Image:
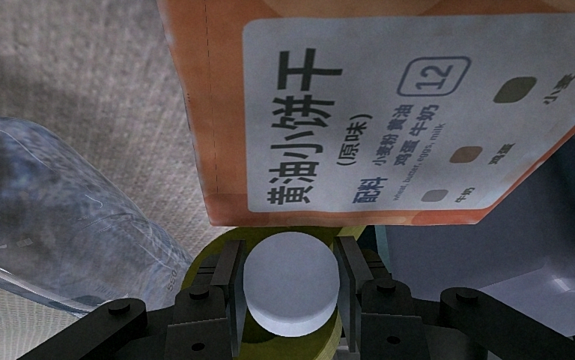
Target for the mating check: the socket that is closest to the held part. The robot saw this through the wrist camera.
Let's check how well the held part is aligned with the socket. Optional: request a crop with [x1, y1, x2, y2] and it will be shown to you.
[140, 50, 450, 360]
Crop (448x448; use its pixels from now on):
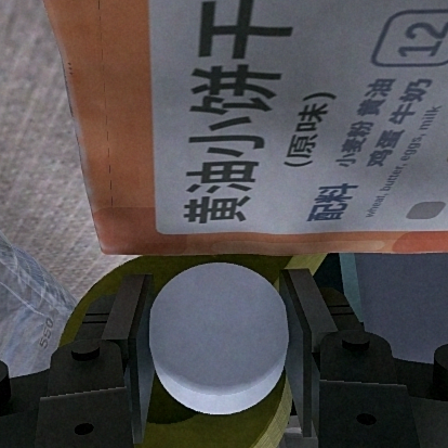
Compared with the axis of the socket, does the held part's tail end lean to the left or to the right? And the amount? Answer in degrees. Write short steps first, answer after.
Leading end at [219, 349]
10 mm back along its center line: [218, 331]
If it were straight, that would be at [212, 338]
The difference has a component of 5.7 px to the right
At about 4.34 px/mm, that's 5.7 / 4.34 = 1.3 mm
Its tail end leans asin(1.3 / 10) = 7° that way, so its leading end points to the left
Final answer: 7° right
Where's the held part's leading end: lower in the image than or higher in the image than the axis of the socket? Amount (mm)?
1.9 mm lower
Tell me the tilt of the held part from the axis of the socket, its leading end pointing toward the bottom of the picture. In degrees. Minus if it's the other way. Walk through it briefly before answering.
Leading end at [219, 349]
10 mm back along its center line: [218, 331]
If it were straight, that would be at [212, 338]
The difference has a component of 6.3 px toward the top of the picture
At about 4.33 px/mm, that's 6.3 / 4.33 = 1.5 mm
Its tail end leans asin(1.5 / 10) = 9° that way, so its leading end points toward the bottom of the picture
Final answer: 9
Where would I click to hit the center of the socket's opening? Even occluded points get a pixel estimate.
[167, 358]
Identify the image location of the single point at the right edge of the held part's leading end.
[285, 350]
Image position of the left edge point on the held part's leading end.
[153, 348]
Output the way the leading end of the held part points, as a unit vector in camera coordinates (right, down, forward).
[0.02, 0.61, 0.79]
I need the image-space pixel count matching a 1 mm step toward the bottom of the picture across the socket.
3.8
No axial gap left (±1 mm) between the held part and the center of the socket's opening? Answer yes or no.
no
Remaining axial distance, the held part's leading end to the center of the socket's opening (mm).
13.6 mm
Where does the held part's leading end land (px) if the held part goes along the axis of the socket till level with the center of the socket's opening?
[226, 363]
